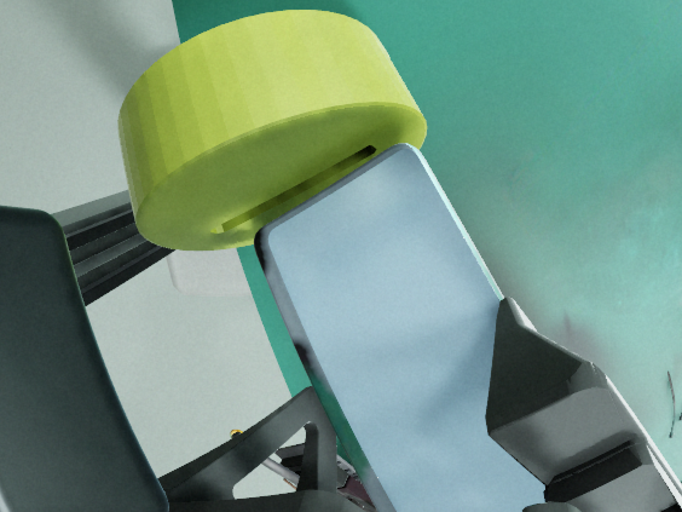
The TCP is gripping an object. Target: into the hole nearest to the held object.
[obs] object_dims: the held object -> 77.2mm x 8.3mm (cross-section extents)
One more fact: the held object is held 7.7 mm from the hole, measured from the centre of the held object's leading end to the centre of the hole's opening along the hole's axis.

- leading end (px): (325, 190)
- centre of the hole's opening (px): (289, 194)
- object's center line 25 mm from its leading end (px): (352, 248)
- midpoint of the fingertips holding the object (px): (410, 361)
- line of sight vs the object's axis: 71°
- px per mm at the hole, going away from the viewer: 0.8
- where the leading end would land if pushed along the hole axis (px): (317, 172)
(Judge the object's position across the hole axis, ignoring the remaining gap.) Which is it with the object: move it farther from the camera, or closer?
Move it farther from the camera, 11.4 mm.
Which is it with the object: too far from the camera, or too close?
Too close to the camera, 11.4 mm.
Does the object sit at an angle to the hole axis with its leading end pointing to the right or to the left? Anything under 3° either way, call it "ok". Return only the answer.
ok
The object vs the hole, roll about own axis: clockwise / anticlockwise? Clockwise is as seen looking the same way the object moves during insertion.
anticlockwise
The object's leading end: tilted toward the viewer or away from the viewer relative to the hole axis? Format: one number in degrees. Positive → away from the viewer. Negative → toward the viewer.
1
